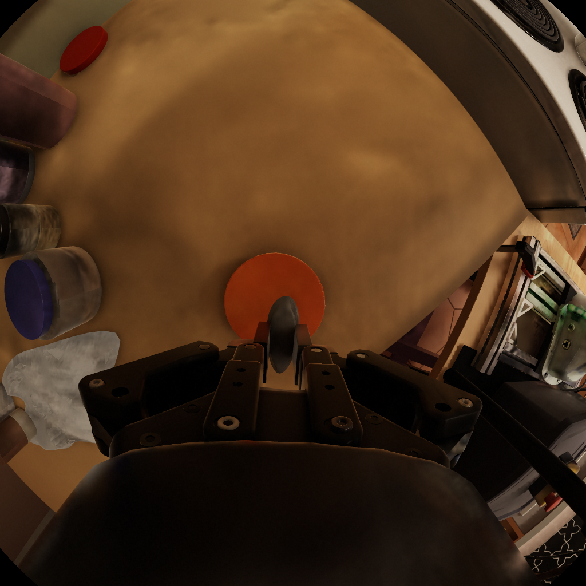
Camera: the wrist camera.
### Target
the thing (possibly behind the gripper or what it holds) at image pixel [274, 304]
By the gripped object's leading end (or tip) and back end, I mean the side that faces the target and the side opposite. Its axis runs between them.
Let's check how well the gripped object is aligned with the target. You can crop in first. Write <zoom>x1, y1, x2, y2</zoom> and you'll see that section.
<zoom>160, 210, 390, 440</zoom>
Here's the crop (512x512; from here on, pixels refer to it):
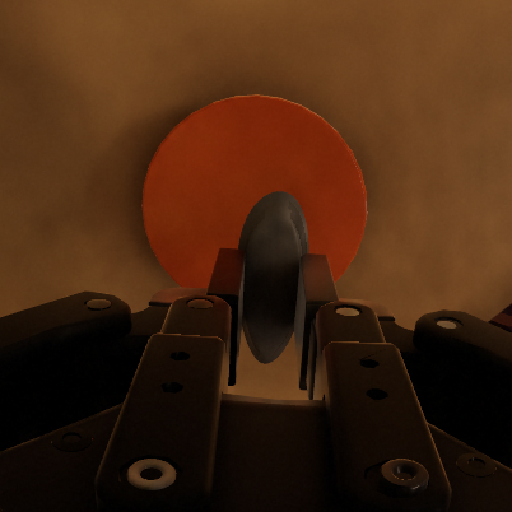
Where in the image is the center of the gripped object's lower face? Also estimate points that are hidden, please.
(272, 282)
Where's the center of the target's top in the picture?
(253, 211)
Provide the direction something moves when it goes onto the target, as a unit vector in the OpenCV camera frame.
[-0.01, -0.20, 0.98]
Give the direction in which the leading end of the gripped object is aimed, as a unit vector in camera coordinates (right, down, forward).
[-0.02, -0.22, 0.97]
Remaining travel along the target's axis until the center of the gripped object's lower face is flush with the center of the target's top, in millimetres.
Hard to tell when looking along the axis: probably 31 to 52 mm. A look from the side would settle it.
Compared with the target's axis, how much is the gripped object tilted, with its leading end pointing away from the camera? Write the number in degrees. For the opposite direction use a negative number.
-1
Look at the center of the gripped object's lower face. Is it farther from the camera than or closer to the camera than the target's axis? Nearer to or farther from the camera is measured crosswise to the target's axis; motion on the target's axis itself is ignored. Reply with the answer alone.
farther
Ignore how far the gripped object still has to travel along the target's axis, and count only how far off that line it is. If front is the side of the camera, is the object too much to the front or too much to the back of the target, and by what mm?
Too much to the back, 6.6 mm.
